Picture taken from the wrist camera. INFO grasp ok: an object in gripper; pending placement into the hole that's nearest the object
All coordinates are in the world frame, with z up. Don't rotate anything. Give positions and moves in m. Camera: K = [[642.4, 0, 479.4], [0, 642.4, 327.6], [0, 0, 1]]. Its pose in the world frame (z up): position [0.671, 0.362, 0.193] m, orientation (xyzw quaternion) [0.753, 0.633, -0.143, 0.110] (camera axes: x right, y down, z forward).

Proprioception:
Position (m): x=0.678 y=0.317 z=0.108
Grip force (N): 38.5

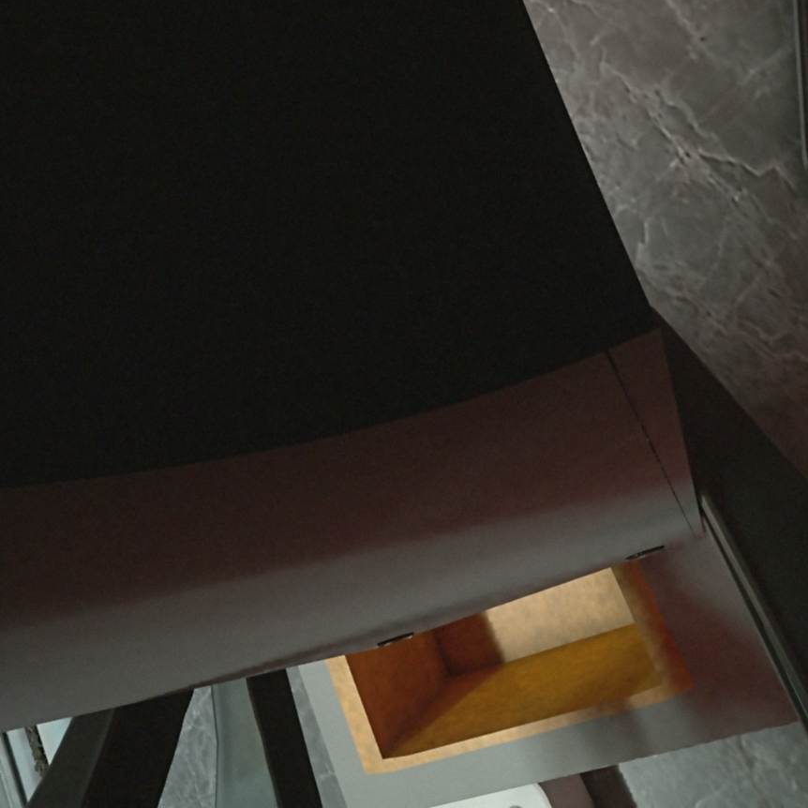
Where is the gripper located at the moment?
x=0.678 y=0.317 z=0.108
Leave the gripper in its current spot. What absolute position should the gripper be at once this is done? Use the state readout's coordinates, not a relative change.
x=0.678 y=0.317 z=0.108
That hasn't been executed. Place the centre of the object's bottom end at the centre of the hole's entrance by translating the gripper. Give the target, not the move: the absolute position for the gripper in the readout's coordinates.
x=0.709 y=0.302 z=0.098
